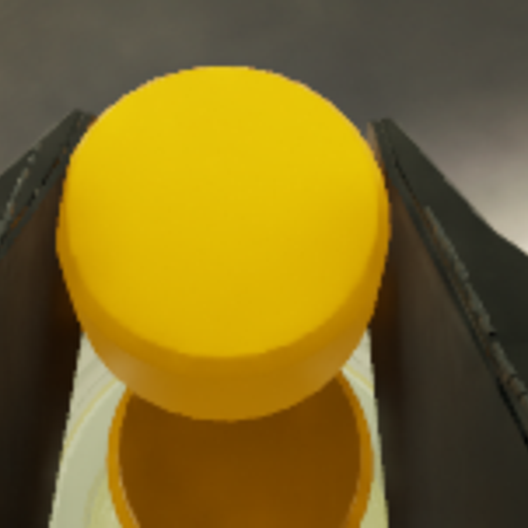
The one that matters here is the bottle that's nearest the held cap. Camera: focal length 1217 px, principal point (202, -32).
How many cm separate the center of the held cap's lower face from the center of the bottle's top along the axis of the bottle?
Unclear from nearly end-on: about 0.50 to 2.00 cm. A look from the side would settle it.
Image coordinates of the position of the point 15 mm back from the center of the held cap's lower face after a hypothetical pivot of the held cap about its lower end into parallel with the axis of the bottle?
(223, 222)
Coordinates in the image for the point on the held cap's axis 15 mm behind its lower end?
(221, 206)
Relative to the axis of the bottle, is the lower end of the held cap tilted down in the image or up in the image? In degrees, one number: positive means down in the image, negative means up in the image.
6
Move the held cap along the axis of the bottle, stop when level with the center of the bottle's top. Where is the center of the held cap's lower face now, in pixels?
(224, 297)
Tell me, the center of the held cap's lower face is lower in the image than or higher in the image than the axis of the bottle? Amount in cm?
Higher, 1.65 cm
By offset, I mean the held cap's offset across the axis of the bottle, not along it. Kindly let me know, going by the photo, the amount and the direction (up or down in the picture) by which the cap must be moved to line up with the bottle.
Down, 16.5 mm
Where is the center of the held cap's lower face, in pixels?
(224, 264)
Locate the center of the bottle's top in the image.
(239, 447)
